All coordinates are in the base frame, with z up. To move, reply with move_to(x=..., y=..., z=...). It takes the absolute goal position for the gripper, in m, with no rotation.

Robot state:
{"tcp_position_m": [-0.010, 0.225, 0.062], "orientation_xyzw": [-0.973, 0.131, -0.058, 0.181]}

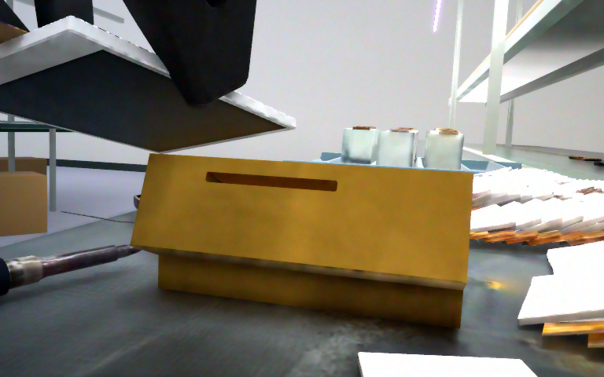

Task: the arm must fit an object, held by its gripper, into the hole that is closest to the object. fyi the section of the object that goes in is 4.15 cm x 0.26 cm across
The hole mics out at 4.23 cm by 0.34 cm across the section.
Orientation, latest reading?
[-0.973, 0.131, -0.058, 0.181]
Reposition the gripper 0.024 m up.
move_to(x=-0.010, y=0.225, z=0.086)
